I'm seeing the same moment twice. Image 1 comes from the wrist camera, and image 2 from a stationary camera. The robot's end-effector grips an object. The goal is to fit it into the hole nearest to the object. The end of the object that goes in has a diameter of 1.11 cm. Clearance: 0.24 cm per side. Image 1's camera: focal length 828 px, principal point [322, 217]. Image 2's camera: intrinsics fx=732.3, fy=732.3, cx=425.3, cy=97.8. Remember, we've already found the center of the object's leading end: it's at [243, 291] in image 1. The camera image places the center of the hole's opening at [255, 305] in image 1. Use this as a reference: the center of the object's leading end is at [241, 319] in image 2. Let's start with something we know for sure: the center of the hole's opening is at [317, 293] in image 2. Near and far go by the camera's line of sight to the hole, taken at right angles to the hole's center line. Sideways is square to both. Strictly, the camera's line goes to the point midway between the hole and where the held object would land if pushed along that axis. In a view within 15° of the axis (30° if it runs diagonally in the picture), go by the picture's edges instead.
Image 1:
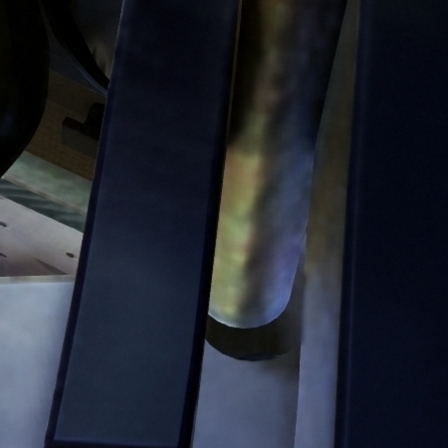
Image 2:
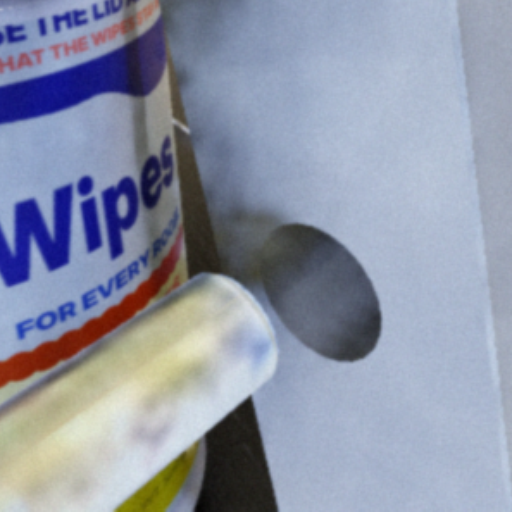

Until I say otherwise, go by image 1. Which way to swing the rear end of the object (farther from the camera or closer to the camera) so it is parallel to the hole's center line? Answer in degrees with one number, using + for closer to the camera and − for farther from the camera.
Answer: +2
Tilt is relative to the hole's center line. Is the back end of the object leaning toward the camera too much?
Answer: No
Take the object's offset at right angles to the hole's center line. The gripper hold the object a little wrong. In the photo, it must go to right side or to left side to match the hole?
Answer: Right side
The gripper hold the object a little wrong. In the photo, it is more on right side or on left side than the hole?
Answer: Left side
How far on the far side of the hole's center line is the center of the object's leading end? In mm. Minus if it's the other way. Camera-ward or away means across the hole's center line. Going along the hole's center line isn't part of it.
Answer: -3.5
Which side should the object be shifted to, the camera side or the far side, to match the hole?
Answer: The far side, 3.5 mm.
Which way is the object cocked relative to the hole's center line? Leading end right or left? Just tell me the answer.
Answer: Left
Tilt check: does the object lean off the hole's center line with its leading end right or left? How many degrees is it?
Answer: 7° left
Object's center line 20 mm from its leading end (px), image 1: [259, 188]
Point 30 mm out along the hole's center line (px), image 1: [246, 168]
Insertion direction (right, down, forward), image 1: [-0.04, 0.56, 0.83]
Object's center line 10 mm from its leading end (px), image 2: [143, 393]
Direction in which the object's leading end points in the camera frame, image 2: [0.60, -0.37, 0.71]
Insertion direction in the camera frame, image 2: [0.52, -0.32, 0.79]
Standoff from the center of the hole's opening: 10.4 mm
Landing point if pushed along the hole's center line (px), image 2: [315, 262]
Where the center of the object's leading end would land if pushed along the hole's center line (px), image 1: [246, 330]
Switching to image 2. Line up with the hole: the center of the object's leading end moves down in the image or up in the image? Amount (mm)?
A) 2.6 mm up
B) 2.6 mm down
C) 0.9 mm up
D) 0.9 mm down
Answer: B
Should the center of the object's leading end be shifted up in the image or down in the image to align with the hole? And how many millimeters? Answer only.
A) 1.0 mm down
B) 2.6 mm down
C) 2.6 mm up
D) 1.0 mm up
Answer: B
